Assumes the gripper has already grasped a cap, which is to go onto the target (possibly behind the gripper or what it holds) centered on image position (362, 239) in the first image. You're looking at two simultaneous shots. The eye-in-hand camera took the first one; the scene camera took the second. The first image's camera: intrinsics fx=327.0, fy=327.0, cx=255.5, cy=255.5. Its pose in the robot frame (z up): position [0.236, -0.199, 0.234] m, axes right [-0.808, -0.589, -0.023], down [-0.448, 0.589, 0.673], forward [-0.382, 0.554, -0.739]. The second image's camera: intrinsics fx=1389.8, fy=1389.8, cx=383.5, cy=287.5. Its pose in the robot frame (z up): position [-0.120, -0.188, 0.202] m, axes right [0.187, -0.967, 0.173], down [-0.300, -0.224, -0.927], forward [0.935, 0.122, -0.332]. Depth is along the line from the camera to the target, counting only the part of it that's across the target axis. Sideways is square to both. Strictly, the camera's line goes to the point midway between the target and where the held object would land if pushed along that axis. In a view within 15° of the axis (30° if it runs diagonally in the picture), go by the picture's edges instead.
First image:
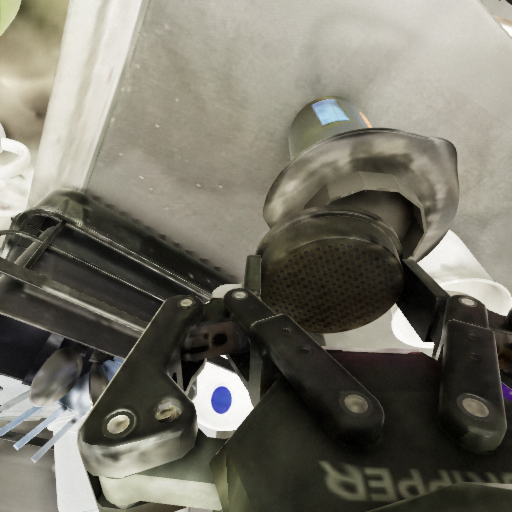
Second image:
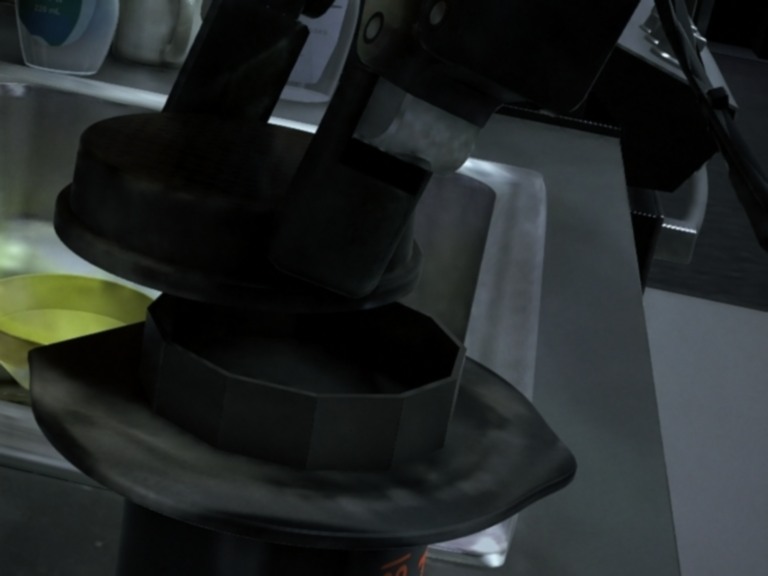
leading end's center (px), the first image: (325, 265)
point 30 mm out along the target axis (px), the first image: (377, 282)
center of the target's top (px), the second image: (309, 328)
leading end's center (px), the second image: (240, 245)
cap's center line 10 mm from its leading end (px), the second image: (247, 198)
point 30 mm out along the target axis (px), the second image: (334, 183)
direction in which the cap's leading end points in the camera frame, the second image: [-0.17, 0.93, 0.33]
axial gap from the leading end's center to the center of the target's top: 10.2 mm
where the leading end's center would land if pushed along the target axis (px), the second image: (233, 291)
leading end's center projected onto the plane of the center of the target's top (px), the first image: (322, 252)
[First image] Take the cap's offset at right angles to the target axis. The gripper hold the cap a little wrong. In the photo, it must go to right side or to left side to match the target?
Right side
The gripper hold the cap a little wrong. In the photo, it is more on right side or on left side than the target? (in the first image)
Left side
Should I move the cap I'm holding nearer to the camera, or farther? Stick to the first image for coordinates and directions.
I should move it nearer.
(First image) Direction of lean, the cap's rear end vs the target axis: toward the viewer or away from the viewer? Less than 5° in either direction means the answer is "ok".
ok
